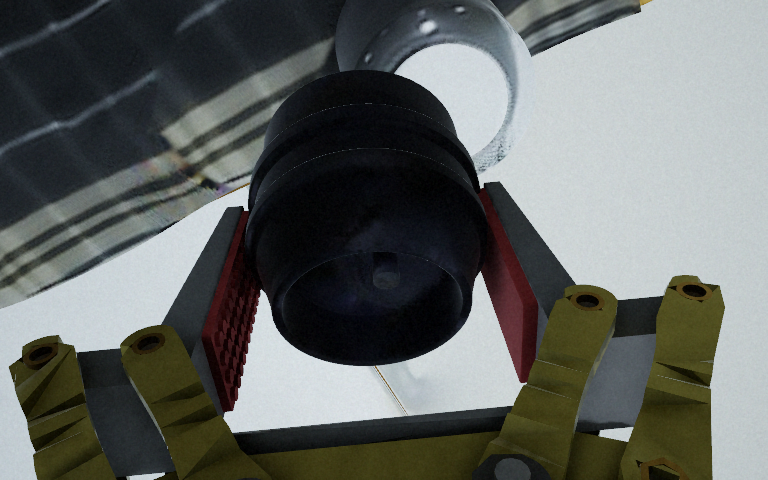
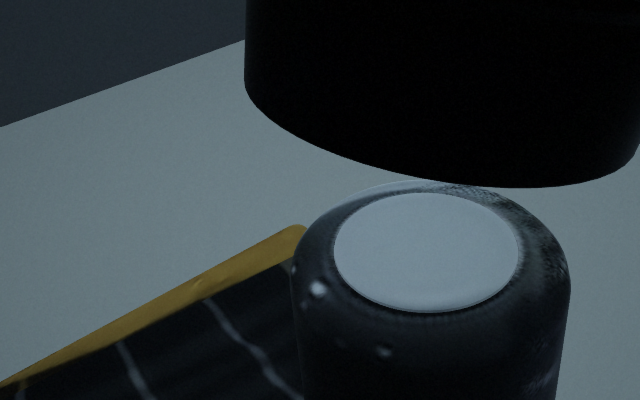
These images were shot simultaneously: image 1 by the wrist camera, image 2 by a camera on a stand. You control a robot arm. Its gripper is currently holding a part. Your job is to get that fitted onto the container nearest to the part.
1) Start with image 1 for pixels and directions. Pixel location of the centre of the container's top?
(445, 106)
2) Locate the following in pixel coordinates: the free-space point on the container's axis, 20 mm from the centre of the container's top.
(452, 125)
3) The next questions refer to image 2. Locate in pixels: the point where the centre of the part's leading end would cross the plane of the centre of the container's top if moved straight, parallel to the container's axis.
(432, 347)
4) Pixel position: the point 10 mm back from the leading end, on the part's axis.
(446, 31)
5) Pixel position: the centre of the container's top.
(421, 244)
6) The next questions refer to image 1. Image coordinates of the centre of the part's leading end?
(361, 154)
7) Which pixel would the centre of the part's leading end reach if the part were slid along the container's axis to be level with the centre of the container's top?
(358, 86)
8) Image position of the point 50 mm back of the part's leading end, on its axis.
(370, 278)
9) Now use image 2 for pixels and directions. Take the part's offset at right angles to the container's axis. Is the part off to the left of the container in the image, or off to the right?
It's off to the right.
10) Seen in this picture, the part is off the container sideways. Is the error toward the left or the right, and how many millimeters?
Toward the right, 2.4 mm
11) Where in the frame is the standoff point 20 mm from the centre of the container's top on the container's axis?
(420, 185)
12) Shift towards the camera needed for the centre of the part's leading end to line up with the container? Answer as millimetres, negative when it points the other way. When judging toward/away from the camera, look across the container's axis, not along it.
-36.0
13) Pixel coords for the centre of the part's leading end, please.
(432, 94)
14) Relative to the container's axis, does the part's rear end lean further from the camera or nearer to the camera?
further
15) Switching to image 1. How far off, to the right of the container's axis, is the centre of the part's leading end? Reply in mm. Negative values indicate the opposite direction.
-32.2
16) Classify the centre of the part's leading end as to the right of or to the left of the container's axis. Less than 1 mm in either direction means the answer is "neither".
left
